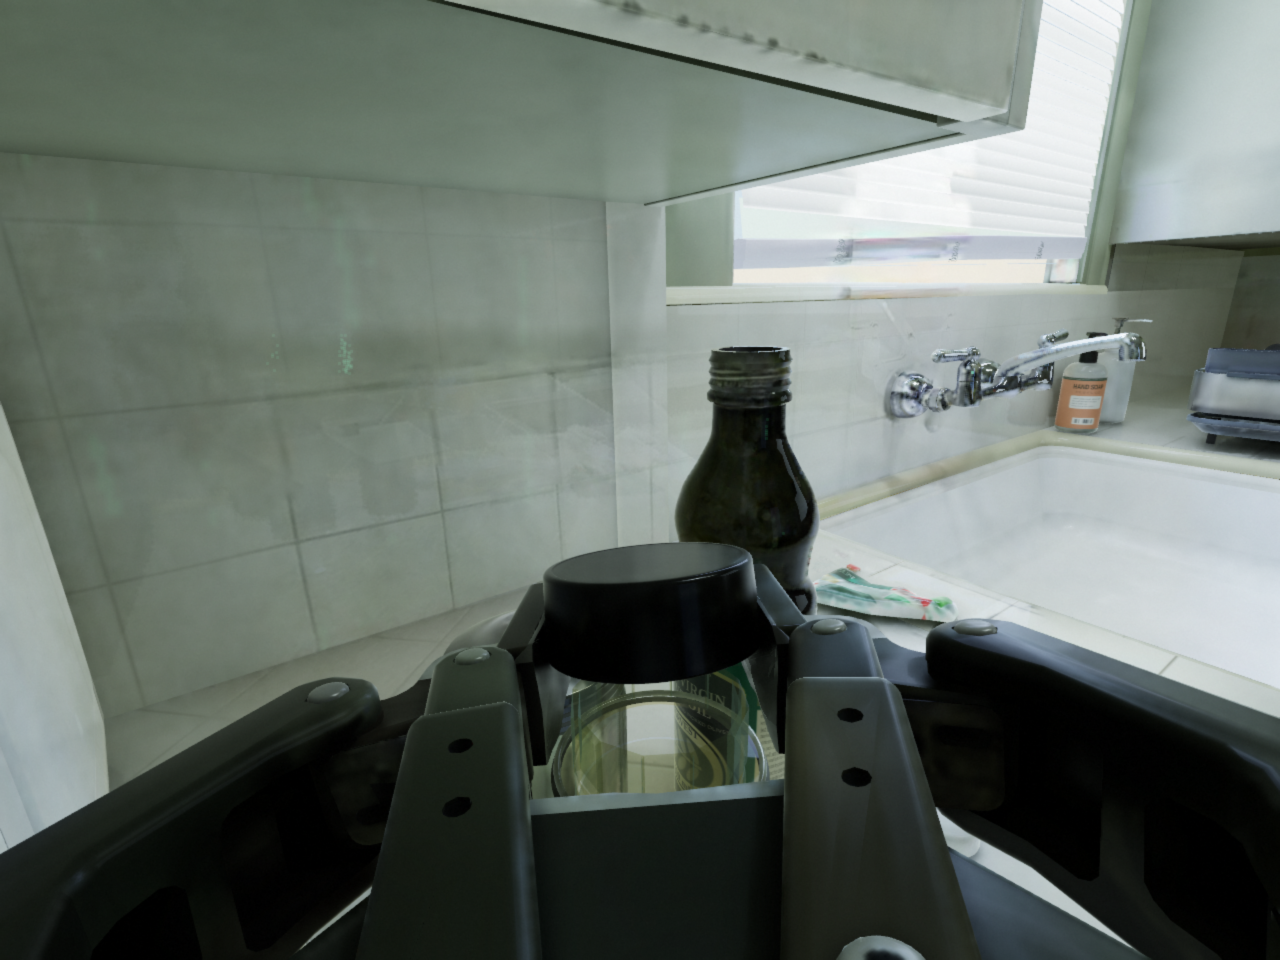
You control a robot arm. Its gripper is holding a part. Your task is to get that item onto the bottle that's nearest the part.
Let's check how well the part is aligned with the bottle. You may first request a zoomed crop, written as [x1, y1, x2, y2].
[510, 520, 870, 880]
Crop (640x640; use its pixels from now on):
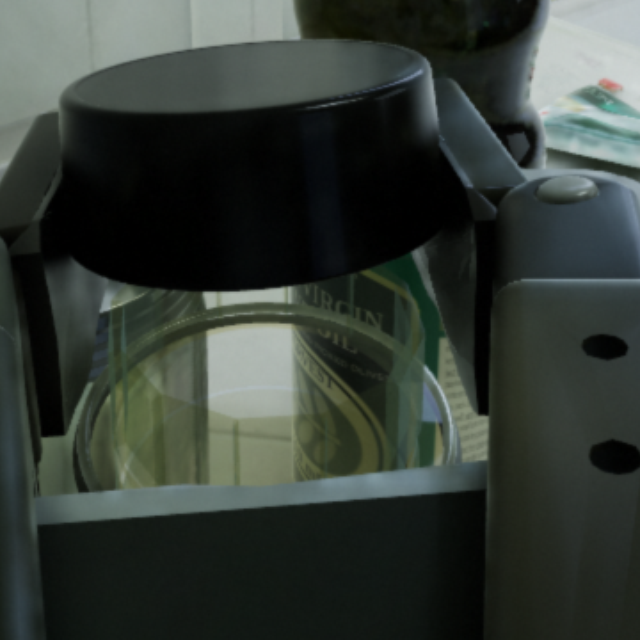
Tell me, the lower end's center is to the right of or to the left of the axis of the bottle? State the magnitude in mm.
Left, 1 mm
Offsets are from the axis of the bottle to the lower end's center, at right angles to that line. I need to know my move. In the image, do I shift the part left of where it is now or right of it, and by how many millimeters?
Right of it, 1 mm
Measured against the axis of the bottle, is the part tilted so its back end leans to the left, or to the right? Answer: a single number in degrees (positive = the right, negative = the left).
-4
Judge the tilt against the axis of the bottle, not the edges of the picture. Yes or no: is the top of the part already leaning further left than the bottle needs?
yes
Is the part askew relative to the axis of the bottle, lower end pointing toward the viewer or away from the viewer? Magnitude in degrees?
Toward, 13°
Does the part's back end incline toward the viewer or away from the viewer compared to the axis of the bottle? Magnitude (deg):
Away, 13°
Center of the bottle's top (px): (264, 315)
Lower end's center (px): (256, 218)
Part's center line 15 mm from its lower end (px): (244, 80)
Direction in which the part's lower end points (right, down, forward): [0.09, 0.99, 0.05]
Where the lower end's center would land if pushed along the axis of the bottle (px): (258, 314)
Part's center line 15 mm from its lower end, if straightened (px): (254, 90)
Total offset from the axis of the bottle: 1 mm
